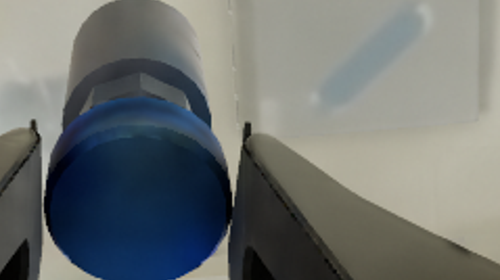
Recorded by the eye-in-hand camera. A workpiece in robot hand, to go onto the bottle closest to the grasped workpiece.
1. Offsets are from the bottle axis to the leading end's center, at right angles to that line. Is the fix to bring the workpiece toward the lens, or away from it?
Away from the lens, 4 mm.

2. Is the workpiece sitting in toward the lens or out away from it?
in
